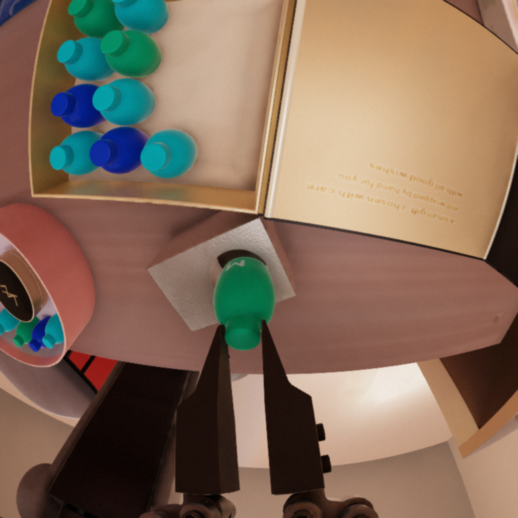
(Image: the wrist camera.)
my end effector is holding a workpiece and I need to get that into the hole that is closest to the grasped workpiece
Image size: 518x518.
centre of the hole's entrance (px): (239, 276)
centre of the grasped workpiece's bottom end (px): (245, 275)
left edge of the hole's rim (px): (209, 272)
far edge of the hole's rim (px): (236, 301)
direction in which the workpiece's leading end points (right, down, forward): [-0.01, -0.53, 0.85]
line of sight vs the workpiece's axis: 36°
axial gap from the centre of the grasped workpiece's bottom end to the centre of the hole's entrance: 2.3 mm
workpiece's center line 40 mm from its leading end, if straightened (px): (239, 331)
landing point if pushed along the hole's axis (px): (245, 273)
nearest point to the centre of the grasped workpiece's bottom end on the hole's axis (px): (238, 279)
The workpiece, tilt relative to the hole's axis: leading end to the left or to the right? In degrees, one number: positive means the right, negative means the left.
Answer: -2
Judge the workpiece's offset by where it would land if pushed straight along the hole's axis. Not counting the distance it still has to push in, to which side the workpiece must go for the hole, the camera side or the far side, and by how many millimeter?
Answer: To the far side, 2.6 mm.
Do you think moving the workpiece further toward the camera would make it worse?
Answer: Yes
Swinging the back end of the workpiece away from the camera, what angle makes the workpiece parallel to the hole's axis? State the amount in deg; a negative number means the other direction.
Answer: -5
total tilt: 6°
